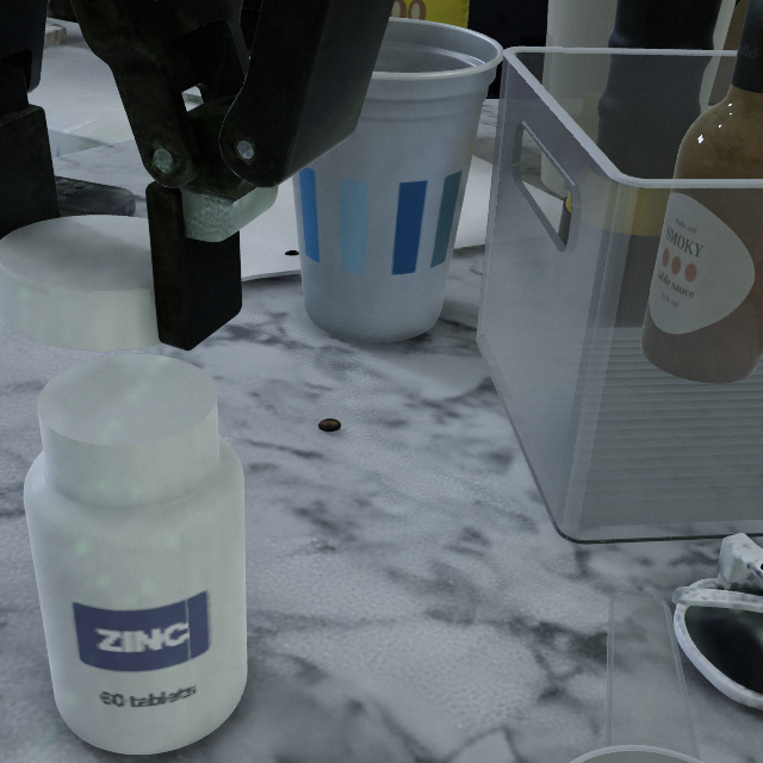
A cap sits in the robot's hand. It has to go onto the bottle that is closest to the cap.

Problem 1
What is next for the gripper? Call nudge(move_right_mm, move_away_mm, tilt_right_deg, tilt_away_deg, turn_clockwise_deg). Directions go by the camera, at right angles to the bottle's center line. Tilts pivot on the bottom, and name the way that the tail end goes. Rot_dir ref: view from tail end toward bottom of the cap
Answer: nudge(3.3, -6.8, -3, -2, 0)
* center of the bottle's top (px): [128, 395]
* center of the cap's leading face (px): [105, 305]
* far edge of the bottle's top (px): [124, 353]
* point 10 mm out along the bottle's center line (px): [125, 358]
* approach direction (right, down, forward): [-0.05, 0.86, 0.51]
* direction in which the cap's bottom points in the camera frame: [-0.09, 0.88, 0.46]
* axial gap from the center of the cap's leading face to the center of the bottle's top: 20 mm
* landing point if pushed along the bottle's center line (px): [112, 382]
